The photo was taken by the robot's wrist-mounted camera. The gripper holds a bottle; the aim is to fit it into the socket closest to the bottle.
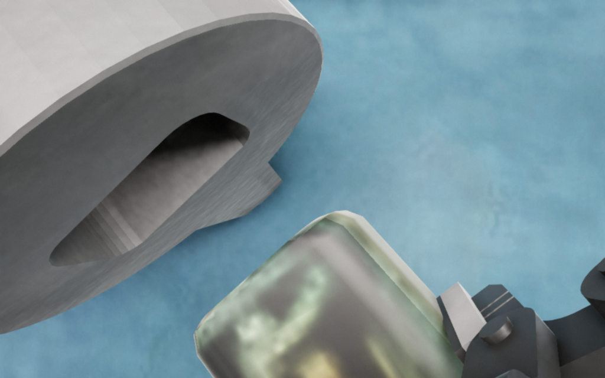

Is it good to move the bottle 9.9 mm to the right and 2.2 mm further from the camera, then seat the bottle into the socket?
No. That move goes the wrong way. Move the bottle 9.9 mm to the left and 2.2 mm further from the camera. Then push it straight in.
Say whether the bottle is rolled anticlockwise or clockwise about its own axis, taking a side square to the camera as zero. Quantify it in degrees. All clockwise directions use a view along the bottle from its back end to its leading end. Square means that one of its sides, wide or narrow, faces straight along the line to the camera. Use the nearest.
17 deg anticlockwise
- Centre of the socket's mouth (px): [158, 193]
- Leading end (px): [271, 265]
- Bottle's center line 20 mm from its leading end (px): [327, 333]
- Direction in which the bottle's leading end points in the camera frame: [-0.64, -0.74, 0.17]
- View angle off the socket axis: 70 deg
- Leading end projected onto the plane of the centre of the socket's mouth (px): [188, 165]
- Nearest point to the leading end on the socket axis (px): [239, 294]
